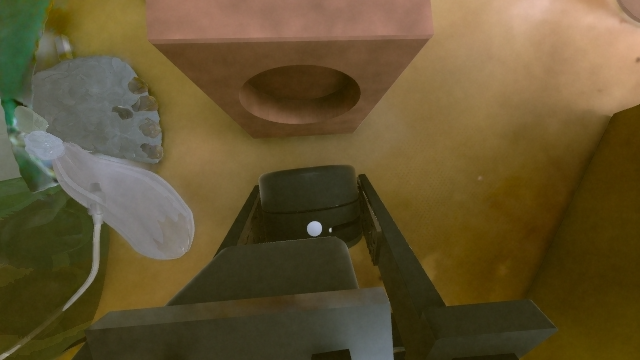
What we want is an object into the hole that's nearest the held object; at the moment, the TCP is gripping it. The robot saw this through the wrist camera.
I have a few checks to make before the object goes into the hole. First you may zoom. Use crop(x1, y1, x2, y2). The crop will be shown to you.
crop(100, 20, 380, 300)
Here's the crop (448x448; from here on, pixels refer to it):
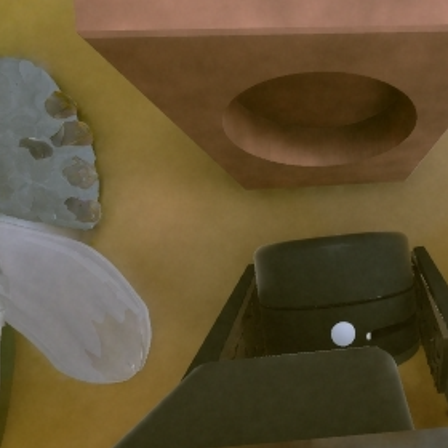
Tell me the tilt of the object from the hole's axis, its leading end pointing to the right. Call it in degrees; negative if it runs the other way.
-2
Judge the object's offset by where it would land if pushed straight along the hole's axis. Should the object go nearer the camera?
Yes
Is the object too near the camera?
No
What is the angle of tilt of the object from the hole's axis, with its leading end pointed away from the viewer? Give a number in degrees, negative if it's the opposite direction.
-4
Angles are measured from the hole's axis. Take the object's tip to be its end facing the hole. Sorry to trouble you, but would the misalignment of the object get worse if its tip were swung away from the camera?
No
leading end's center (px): [331, 238]
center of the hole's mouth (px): [322, 133]
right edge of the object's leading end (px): [402, 230]
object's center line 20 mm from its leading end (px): [337, 292]
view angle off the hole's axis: 65°
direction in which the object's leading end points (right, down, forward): [-0.11, -0.99, -0.03]
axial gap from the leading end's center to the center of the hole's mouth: 0.0300 m
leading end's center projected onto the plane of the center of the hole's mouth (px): [325, 158]
